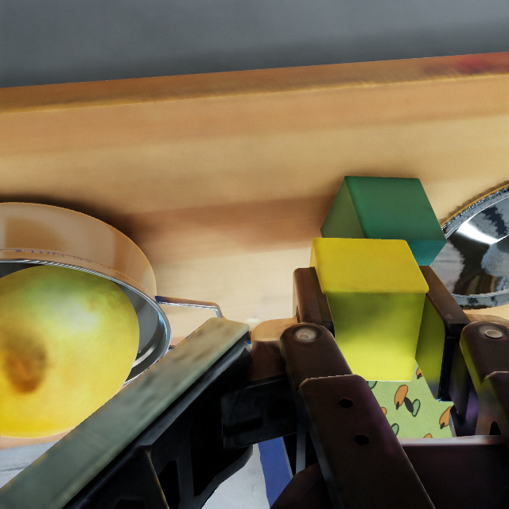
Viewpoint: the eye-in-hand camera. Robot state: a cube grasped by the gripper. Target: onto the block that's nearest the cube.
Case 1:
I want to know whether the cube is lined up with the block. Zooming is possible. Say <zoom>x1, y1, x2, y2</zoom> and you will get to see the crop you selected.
<zoom>180, 100, 490, 410</zoom>
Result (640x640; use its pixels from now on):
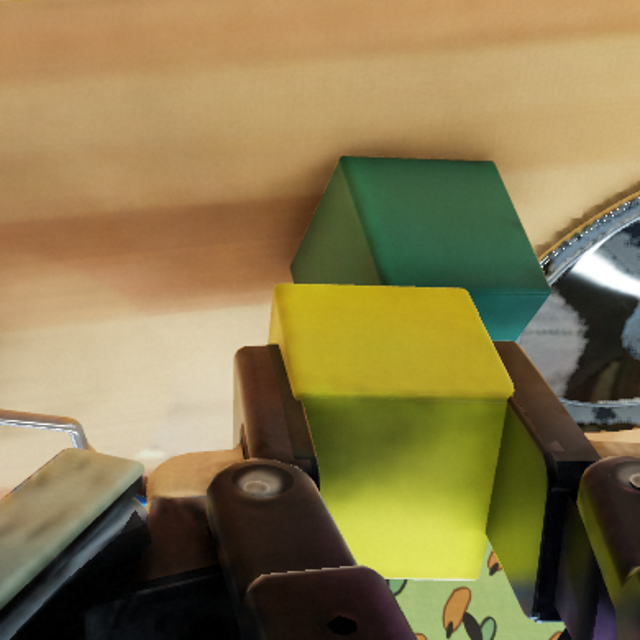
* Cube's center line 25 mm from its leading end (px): (386, 475)
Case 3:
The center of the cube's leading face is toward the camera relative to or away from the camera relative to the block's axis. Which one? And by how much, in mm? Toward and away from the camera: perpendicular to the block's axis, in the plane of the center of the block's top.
Toward, 15 mm
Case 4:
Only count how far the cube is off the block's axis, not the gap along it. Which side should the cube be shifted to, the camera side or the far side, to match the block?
The far side, 15 mm.
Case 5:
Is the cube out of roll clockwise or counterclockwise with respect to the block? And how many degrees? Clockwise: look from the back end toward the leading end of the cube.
Counterclockwise, 8°
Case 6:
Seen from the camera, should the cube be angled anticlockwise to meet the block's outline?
No
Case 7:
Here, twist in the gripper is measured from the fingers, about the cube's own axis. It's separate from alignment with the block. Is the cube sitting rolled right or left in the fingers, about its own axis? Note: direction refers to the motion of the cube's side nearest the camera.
Right
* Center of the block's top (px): (435, 347)
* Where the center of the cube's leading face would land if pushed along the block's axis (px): (343, 325)
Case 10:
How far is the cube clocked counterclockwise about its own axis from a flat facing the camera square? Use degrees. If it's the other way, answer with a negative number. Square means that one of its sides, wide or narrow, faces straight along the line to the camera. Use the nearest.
-20
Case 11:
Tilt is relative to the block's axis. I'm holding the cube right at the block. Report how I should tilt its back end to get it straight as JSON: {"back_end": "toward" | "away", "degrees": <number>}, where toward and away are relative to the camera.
{"back_end": "away", "degrees": 24}
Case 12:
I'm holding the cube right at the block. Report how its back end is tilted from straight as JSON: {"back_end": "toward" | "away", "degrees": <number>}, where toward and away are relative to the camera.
{"back_end": "toward", "degrees": 24}
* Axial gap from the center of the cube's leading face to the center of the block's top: 9 mm
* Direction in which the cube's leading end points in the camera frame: [-0.01, -0.51, 0.86]
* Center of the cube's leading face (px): (357, 372)
